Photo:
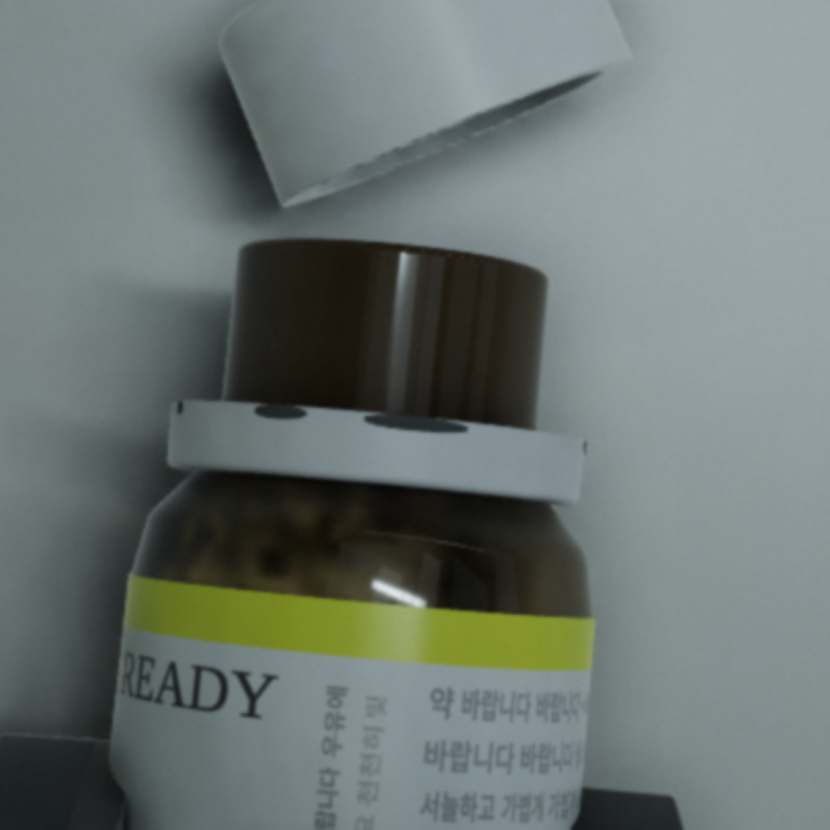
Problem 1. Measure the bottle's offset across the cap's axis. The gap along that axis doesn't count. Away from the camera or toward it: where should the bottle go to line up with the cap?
Away from it

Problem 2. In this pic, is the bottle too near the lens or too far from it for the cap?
Too near

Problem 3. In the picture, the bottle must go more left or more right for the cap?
More right

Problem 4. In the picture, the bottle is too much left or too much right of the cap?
Too much left

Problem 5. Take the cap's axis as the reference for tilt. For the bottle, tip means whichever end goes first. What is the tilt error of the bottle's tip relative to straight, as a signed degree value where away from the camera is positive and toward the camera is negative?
+7°

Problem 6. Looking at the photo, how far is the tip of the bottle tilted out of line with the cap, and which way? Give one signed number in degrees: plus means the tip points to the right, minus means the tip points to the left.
28°

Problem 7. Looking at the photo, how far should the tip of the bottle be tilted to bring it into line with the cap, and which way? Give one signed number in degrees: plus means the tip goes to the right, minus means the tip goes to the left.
-28°
